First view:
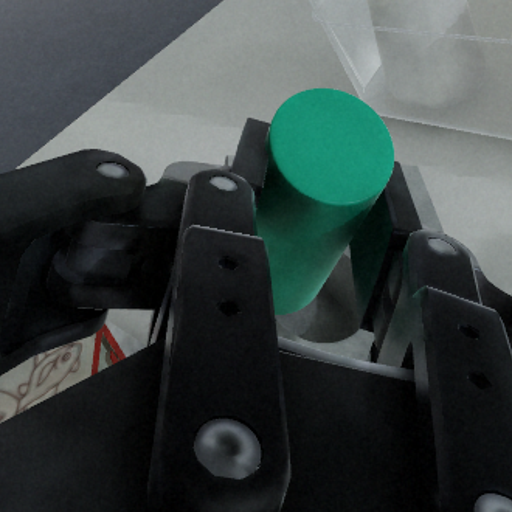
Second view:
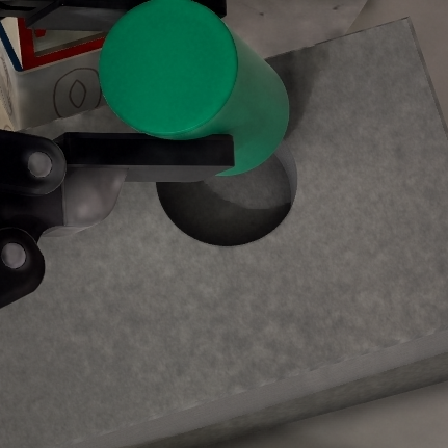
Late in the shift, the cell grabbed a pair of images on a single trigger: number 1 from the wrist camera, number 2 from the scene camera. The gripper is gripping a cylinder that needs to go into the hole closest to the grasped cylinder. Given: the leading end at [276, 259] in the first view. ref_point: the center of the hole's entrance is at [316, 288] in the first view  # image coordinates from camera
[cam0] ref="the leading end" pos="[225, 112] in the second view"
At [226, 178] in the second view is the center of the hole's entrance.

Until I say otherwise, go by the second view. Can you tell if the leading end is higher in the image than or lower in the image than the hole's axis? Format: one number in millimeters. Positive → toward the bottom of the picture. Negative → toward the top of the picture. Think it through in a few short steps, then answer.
Leading end at [225, 112], hole at [226, 178]
Gap along the axis ≈ 7.4 mm
Pushed straight in, it lands at [224, 120]
Its miss has a component of 57.7 px toward the top of the picture
Scale that way ≈ 4.35 px/mm
Offset = 57.7 / 4.35 = 13.3 mm
So: -13.3

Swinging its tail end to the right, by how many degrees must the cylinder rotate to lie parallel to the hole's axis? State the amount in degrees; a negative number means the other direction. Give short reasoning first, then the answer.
Leading end at [225, 112]
50 mm back along its center line: [173, 75]
If it were straight, that would be at [239, 54]
The difference has a component of 65.1 px to the left
At about 4.87 px/mm, that's 65.1 / 4.87 = 13.4 mm
Its tail end leans asin(13.4 / 50) = 16° that way, so its leading end points to the right
So: 16

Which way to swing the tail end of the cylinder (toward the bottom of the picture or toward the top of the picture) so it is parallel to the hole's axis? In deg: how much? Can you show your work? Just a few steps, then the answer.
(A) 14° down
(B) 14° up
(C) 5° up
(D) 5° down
Leading end at [225, 112]
50 mm back along its center line: [173, 75]
If it were straight, that would be at [239, 54]
The difference has a component of 20.2 px toward the bottom of the picture
At about 4.72 px/mm, that's 20.2 / 4.72 = 4.3 mm
Its tail end leans asin(4.3 / 50) = 5° that way, so its leading end points toward the top of the picture
So: C

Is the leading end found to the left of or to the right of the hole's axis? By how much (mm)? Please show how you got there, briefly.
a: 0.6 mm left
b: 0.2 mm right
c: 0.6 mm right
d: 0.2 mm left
Leading end at [225, 112], hole at [226, 178]
Gap along the axis ≈ 7.4 mm
Pushed straight in, it lands at [224, 120]
Its miss has a component of 2.8 px to the left
Scale that way ≈ 4.46 px/mm
Offset = 2.8 / 4.46 = 0.6 mm
So: a
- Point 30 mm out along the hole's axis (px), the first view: [341, 213]
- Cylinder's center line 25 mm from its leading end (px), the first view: [296, 219]
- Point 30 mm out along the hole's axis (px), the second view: [234, 147]
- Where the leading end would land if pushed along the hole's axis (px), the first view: [271, 277]
